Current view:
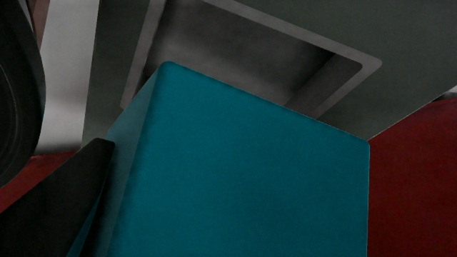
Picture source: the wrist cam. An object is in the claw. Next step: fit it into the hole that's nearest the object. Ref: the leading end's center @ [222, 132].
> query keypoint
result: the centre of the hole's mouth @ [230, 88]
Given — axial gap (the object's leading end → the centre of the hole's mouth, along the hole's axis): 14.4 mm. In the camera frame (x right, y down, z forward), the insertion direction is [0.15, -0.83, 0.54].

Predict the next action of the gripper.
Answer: Tilt the object's tail end 10.6° toward the viewer, pivoting on its leading end. Roll it 7.7° anticlockwise, as seen from its tail end. Shift the object 3.1 mm away from the viewer. Then push it straight in.
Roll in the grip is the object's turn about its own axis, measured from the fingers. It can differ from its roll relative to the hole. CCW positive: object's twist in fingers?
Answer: -7.2°
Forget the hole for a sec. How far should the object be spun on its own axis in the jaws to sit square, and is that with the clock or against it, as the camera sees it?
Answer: 7.2 degrees against the clock
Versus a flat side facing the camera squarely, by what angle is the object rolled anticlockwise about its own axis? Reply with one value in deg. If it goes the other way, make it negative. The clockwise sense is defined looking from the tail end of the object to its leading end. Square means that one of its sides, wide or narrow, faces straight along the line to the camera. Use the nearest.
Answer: -23.1
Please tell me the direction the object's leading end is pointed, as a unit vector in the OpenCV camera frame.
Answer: [0.19, -0.91, 0.37]
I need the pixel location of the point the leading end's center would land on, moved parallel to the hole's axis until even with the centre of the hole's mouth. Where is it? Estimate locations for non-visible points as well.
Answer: [232, 80]
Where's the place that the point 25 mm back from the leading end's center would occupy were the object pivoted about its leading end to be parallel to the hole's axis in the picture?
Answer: [199, 250]
